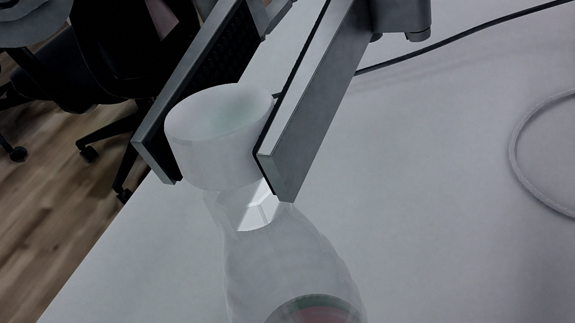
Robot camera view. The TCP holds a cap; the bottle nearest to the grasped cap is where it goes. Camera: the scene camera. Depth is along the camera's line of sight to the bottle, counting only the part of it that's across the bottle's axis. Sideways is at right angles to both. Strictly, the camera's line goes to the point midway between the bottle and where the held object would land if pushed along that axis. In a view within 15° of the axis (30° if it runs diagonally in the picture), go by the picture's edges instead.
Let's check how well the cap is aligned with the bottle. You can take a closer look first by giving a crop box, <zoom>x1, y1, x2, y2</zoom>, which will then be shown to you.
<zoom>190, 100, 340, 250</zoom>
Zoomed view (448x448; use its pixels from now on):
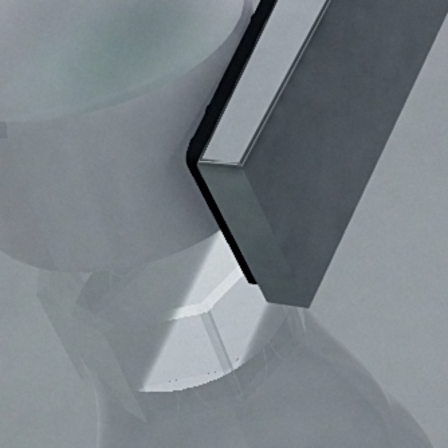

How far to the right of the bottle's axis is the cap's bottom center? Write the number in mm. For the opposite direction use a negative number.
-0.1

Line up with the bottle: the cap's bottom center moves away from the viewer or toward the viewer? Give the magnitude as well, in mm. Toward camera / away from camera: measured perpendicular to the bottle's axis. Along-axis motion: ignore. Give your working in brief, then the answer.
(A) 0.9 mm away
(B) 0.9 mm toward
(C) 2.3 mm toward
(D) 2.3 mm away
Bottom at (131, 177), bottle at (155, 231)
Gap along the axis ≈ 6.4 mm
Pushed straight on, it lands at (149, 218)
Its miss has a component of 14.2 px away from the viewer
Scale that way ≈ 6.15 px/mm
Offset = 14.2 / 6.15 = 2.3 mm
Answer: C

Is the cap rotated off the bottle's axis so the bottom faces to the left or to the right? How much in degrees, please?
Left, 5 deg

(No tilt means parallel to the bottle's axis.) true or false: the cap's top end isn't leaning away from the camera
false

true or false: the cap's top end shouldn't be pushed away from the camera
true
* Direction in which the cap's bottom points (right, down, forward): [0.19, 0.79, 0.58]
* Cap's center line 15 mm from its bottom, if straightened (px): (84, 69)
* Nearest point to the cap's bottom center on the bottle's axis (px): (137, 190)
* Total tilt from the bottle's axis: 7 deg
